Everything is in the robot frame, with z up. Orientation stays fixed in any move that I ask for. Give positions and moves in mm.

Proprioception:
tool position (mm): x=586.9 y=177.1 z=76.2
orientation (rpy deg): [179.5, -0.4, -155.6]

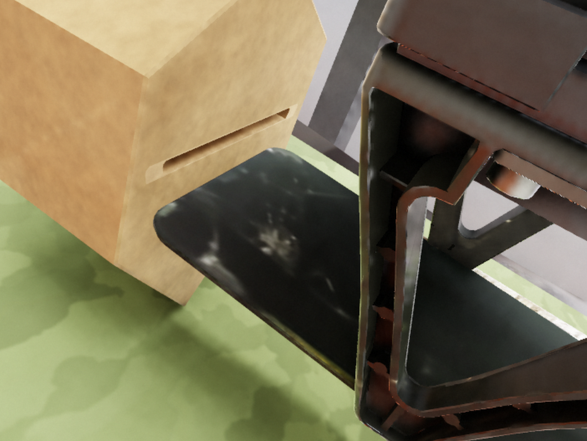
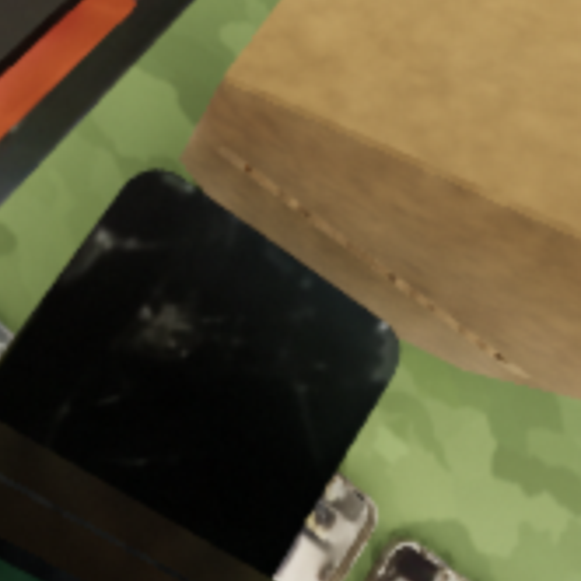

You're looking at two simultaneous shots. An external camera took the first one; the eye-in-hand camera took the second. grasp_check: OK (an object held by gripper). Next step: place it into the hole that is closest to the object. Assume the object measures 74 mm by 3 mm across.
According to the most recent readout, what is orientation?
[179.5, -0.4, -155.6]
